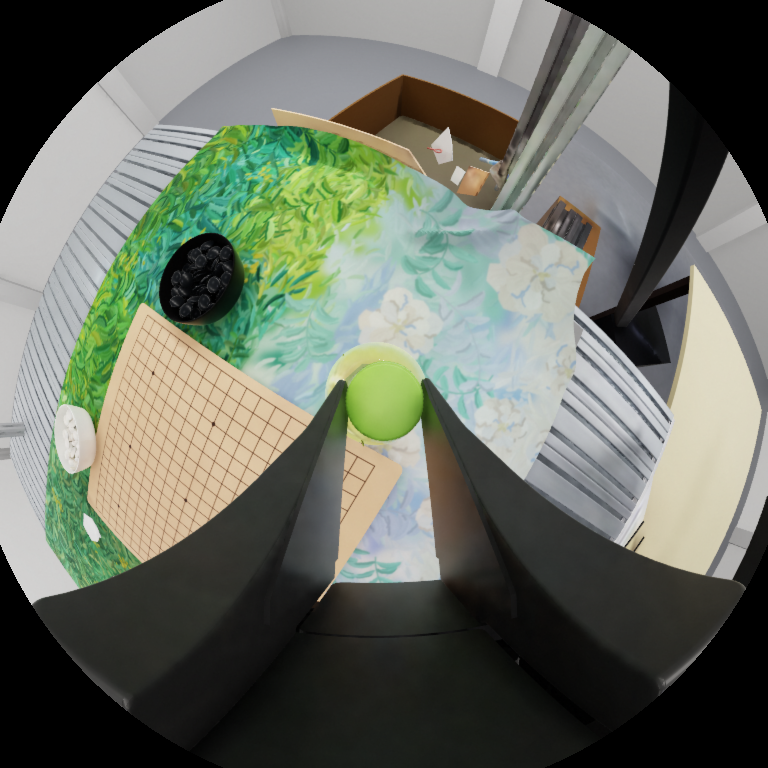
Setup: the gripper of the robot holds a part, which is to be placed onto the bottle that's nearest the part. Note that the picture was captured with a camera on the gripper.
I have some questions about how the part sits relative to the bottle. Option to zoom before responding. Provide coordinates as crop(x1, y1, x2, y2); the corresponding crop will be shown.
crop(320, 340, 440, 460)
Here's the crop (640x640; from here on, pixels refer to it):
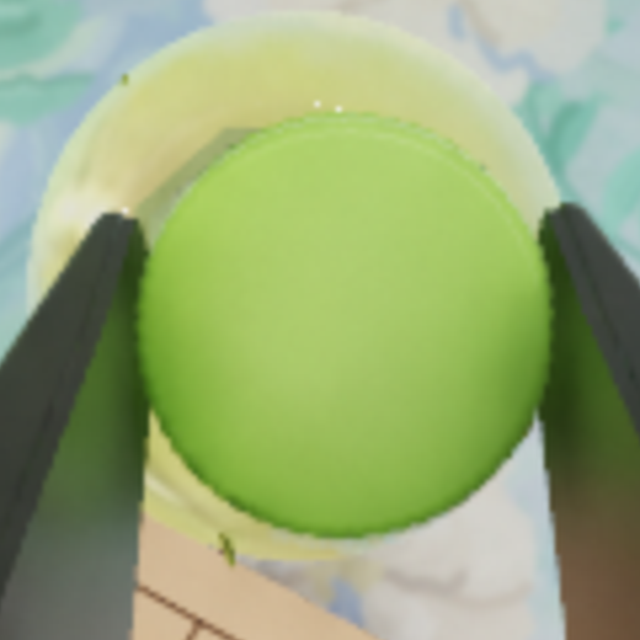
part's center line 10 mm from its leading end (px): (345, 325)
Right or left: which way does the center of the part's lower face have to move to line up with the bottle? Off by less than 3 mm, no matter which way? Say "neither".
left
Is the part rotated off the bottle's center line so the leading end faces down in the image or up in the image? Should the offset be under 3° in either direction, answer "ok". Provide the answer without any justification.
up
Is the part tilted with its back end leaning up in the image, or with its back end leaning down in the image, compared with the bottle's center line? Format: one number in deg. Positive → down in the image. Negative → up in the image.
4
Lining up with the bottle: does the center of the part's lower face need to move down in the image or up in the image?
up
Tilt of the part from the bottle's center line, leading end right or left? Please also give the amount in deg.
0°
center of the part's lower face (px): (344, 314)
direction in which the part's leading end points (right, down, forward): [-0.01, -0.02, 1.00]
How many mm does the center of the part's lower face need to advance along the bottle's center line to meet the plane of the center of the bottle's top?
Hard to tell from nearly end-on: roughly 0 to 6 mm. A side view would help.
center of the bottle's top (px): (279, 277)
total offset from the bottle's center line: 6.2 mm
